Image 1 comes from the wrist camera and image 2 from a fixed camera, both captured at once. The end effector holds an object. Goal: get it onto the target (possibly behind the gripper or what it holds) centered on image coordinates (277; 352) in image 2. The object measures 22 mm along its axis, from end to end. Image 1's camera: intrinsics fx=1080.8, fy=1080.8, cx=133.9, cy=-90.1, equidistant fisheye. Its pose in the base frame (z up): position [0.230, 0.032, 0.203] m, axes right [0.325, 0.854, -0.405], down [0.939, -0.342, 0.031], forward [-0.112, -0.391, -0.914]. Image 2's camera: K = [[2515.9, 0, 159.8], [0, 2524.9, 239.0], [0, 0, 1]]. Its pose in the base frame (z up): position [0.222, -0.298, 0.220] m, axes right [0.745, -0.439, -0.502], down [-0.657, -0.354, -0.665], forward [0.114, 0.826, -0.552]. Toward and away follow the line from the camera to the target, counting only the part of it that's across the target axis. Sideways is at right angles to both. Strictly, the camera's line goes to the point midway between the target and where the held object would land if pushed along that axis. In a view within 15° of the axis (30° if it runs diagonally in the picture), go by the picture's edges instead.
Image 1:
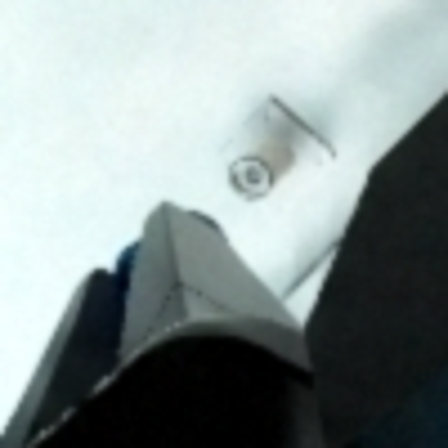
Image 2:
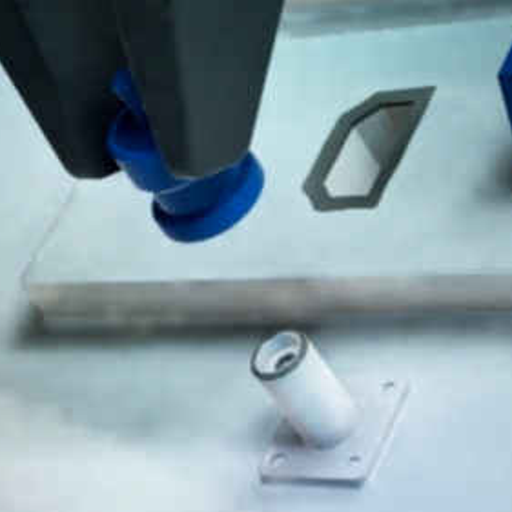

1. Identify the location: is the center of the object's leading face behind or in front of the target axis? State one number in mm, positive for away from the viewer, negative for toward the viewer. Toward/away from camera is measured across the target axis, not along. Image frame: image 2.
-2
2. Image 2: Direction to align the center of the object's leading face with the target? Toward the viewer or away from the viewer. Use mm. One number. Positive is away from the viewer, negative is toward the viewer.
2
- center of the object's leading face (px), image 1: [189, 251]
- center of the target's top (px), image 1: [249, 179]
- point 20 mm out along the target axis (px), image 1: [211, 210]
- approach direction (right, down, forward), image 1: [0.41, -0.03, 0.91]
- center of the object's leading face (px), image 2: [214, 201]
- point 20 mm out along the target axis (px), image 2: [201, 249]
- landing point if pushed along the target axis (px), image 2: [314, 339]
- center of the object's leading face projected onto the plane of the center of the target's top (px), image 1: [241, 205]
